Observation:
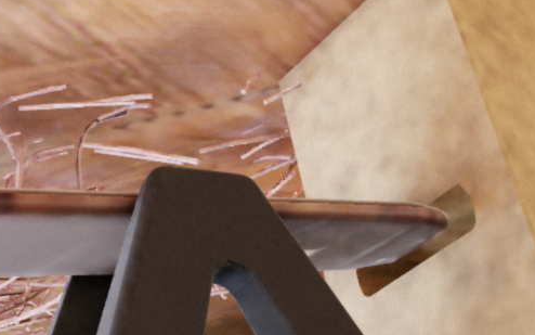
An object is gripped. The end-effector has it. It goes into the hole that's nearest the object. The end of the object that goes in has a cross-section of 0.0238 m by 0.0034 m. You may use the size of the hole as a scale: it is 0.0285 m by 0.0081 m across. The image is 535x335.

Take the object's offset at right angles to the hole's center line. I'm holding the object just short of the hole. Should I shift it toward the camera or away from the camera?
I should shift it away from the camera.

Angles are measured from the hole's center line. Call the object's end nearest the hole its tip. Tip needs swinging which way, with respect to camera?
Away from the camera.

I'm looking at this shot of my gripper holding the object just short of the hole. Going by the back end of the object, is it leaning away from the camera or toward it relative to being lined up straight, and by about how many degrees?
Away from the camera, 3°

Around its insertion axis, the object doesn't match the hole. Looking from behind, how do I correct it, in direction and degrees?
Counter-clockwise by 6°

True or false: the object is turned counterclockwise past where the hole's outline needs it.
False

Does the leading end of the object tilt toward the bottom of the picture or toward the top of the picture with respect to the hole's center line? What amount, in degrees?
up, 6°
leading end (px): [419, 239]
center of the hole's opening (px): [411, 242]
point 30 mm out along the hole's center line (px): [265, 222]
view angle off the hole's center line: 46°
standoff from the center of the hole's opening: 2 mm
